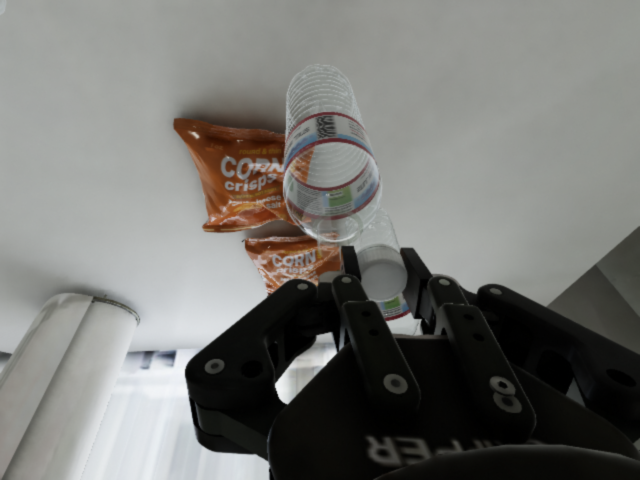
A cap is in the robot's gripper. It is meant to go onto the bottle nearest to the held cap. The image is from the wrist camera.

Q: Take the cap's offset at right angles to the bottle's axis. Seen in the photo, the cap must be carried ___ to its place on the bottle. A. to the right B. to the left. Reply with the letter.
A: B
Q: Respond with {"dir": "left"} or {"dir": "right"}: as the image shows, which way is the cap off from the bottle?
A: {"dir": "right"}
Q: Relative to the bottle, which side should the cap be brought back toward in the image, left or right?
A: Left
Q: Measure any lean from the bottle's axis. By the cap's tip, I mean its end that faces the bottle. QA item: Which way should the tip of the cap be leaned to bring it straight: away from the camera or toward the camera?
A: The tip should be leaned 18.9° toward the camera.
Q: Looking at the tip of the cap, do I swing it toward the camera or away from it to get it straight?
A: Toward
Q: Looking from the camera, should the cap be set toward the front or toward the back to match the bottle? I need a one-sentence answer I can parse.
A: It should be set toward the front.
